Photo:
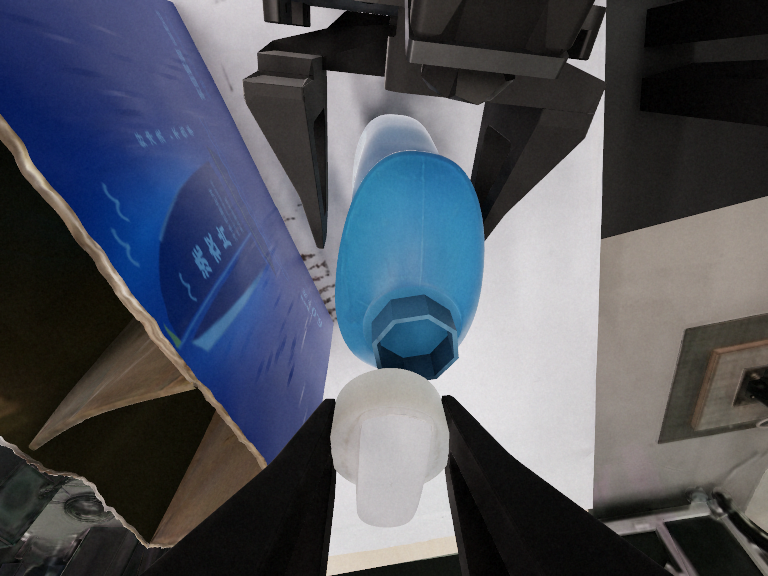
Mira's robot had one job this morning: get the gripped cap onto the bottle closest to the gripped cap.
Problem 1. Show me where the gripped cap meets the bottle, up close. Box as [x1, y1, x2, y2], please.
[250, 270, 550, 570]
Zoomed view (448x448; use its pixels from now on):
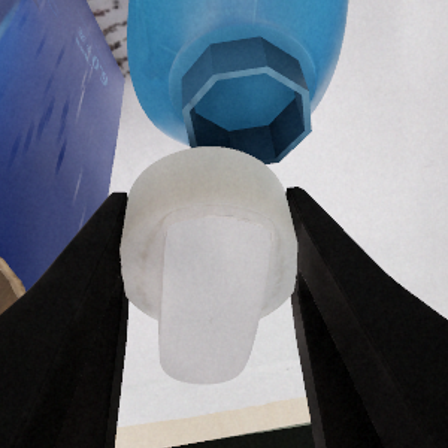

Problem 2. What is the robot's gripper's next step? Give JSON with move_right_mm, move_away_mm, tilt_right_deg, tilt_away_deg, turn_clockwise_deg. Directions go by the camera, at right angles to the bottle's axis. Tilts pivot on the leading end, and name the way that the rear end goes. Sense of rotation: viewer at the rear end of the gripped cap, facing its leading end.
{"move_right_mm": 10.0, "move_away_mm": -13.8, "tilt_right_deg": 0, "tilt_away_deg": 4, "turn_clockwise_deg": 0}

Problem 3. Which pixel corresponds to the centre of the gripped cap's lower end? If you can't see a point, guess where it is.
(206, 210)

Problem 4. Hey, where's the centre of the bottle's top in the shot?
(248, 121)

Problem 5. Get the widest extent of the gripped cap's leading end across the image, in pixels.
161

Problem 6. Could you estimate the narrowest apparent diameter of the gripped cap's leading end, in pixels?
120

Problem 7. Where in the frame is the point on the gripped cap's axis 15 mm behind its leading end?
(209, 275)

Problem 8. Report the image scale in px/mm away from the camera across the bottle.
3.9

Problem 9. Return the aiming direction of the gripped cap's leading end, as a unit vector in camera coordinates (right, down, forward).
[-0.02, -0.44, 0.90]

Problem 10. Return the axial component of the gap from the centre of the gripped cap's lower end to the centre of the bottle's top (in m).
0.009

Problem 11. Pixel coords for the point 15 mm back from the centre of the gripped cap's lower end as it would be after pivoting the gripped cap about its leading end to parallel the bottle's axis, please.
(210, 279)

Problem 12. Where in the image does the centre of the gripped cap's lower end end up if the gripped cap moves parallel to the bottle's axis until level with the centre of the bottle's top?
(204, 176)
